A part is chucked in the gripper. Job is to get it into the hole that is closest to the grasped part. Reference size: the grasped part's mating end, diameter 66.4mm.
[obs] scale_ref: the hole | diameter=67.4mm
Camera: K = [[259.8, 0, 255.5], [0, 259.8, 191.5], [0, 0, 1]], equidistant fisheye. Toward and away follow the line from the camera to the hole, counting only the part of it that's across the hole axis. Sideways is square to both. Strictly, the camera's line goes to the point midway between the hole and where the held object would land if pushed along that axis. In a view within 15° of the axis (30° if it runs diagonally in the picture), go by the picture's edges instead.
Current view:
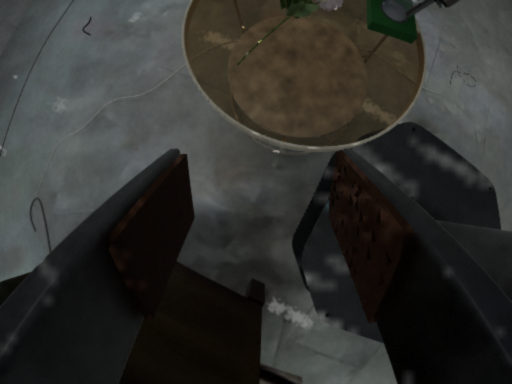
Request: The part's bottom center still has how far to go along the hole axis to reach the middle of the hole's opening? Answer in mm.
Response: Unclear from this far: probably 0 to 13 mm. A closer look would settle it.
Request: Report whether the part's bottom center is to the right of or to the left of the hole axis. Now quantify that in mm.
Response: Hard to tell from this view: somewhere between 10.0 mm left and 1.0 mm right. I'd look again from closer, or from another side.
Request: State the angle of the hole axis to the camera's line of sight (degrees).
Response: 50 degrees
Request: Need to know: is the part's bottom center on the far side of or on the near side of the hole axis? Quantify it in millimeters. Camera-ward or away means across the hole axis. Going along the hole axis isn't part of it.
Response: Can't tell exactly from this view: somewhere between 18.0 mm to the near side and 0.0 mm. A closer look or another angle would help.
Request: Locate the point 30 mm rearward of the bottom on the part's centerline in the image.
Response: (398, 3)
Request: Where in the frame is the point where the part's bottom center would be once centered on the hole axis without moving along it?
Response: (394, 10)
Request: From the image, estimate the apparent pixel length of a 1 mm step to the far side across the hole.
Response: 0.2
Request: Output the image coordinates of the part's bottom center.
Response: (393, 10)
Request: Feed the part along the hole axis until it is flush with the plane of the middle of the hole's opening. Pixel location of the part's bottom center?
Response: (393, 11)
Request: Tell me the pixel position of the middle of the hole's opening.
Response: (394, 10)
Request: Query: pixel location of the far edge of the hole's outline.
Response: (399, 4)
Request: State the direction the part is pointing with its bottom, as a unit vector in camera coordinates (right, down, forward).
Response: [0.03, 0.03, 1.00]
